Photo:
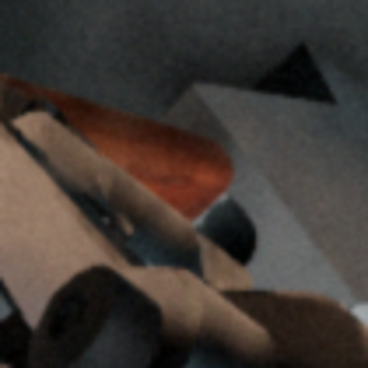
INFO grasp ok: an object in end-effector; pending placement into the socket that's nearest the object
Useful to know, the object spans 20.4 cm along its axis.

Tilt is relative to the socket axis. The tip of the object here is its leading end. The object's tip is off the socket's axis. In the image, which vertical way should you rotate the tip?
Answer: Up
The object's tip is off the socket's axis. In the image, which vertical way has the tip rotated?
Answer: Down
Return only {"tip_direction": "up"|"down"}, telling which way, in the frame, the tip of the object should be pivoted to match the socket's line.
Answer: {"tip_direction": "up"}
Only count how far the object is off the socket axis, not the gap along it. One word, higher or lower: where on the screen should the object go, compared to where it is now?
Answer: lower
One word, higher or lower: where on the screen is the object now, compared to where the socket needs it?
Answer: higher
